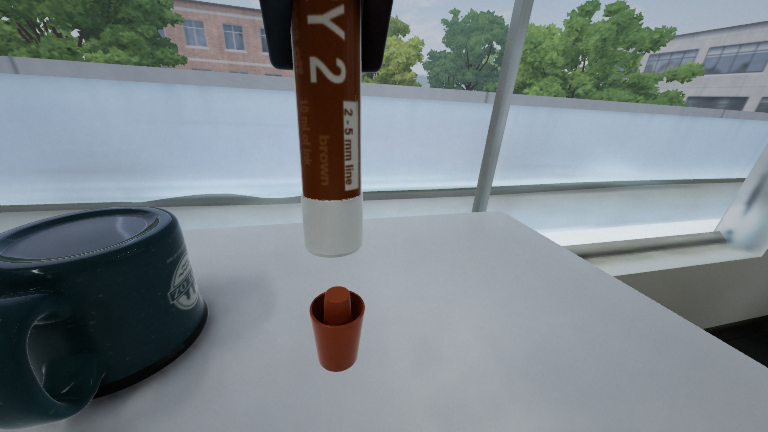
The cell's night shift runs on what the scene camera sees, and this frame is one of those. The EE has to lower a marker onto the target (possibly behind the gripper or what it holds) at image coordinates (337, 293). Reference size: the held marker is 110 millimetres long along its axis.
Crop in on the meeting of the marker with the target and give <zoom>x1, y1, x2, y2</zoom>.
<zoom>190, 120, 420, 350</zoom>
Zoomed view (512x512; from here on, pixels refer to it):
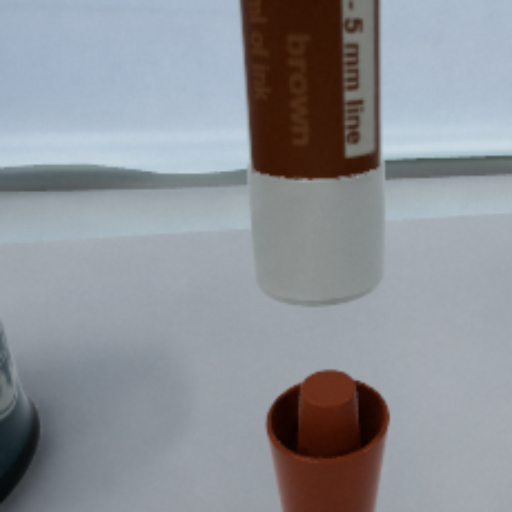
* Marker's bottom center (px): [321, 279]
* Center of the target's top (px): [328, 386]
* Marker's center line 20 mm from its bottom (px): [315, 137]
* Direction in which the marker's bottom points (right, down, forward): [-0.02, 0.95, 0.32]
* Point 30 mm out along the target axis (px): [325, 203]
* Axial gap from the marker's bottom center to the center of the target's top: 18 mm
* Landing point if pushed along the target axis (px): [323, 386]

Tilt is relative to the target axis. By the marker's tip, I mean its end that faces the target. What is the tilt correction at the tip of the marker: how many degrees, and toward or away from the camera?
5° away from the camera

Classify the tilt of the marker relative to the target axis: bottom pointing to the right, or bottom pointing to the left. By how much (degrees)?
1° right

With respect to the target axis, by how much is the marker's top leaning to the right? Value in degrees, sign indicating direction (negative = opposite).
-1

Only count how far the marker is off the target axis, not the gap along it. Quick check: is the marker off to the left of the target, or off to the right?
It's off to the left.
